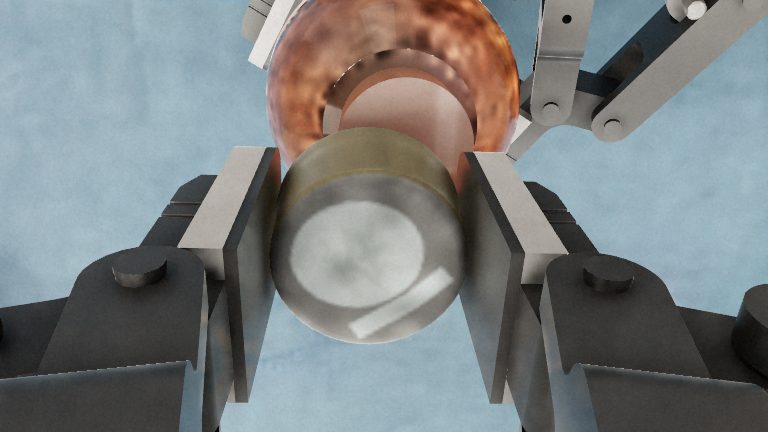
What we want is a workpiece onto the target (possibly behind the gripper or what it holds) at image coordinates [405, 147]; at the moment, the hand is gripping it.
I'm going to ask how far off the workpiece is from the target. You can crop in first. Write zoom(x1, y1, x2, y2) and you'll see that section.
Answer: zoom(220, 0, 640, 420)
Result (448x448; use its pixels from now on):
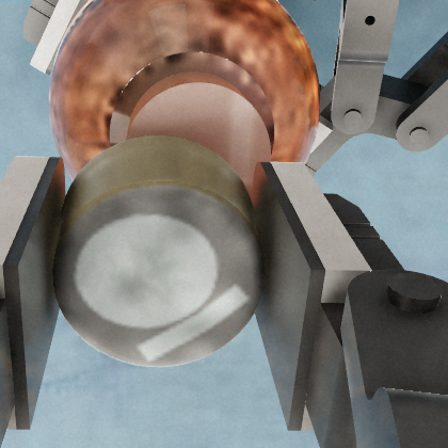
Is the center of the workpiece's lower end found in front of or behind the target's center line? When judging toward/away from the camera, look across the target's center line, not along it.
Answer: behind
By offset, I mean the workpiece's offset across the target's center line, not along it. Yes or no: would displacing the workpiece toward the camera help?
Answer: Yes
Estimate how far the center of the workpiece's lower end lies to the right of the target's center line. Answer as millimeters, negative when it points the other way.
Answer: -8.1
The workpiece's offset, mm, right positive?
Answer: -8.1 mm
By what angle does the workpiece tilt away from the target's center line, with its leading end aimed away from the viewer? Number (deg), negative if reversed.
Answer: -6
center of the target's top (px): x=197, y=157
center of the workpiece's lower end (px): x=157, y=227
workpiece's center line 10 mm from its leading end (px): x=159, y=256
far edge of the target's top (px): x=206, y=226
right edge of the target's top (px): x=271, y=146
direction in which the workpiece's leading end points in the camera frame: [-0.04, -0.43, 0.90]
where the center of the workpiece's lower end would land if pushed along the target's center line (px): x=157, y=209
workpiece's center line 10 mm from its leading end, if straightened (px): x=158, y=249
